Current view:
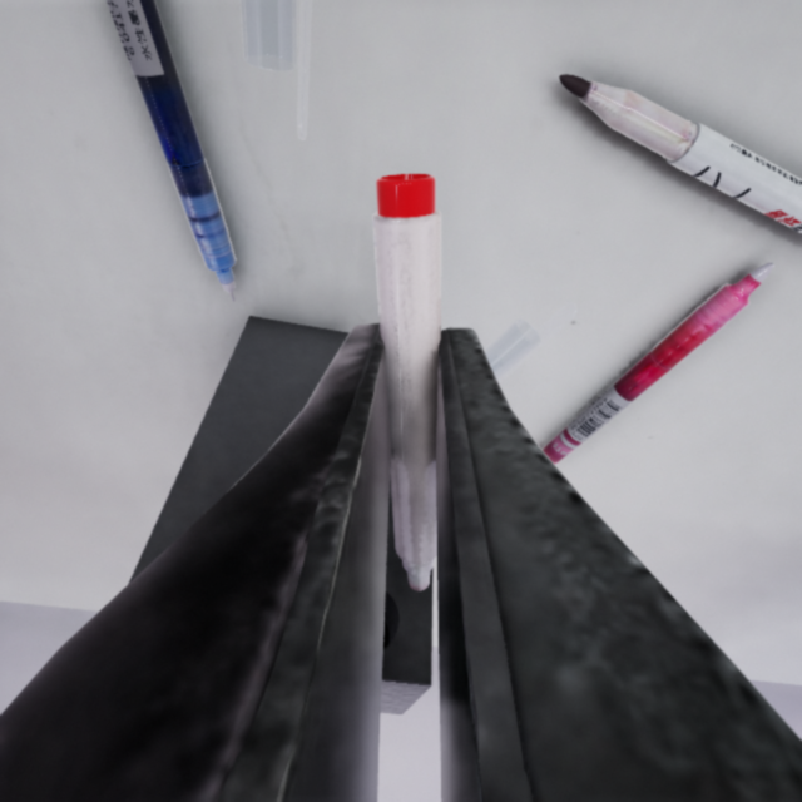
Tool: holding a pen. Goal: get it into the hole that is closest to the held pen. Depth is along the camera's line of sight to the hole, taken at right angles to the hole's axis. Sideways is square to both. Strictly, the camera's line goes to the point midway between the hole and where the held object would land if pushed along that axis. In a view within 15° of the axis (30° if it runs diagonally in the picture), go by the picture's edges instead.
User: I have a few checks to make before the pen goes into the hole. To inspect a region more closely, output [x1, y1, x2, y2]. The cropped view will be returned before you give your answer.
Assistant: [290, 450, 590, 750]
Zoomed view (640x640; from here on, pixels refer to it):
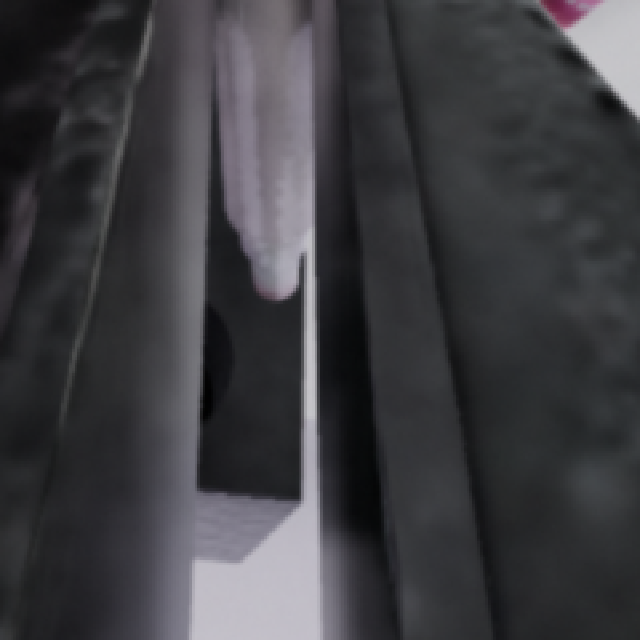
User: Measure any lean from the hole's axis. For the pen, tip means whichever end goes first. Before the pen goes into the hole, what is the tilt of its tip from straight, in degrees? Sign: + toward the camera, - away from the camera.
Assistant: +11°
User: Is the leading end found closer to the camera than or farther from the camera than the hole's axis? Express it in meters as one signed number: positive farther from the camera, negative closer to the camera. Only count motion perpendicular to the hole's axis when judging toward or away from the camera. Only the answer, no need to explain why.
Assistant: 0.0079
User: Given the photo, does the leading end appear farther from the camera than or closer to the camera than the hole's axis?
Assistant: farther
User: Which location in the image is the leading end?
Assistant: (275, 287)
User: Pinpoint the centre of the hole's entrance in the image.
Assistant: (164, 356)
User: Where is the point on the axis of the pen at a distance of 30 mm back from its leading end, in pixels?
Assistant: (268, 72)
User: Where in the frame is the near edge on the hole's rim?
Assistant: (131, 425)
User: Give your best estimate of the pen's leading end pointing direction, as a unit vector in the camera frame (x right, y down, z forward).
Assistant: [0.04, 0.85, 0.52]
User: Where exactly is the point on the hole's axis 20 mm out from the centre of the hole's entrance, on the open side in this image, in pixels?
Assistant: (189, 290)
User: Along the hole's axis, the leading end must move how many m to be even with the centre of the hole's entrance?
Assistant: 0.0114 m
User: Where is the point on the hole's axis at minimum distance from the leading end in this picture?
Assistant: (178, 321)
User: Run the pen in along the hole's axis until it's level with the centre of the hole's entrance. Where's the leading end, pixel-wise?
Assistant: (255, 324)
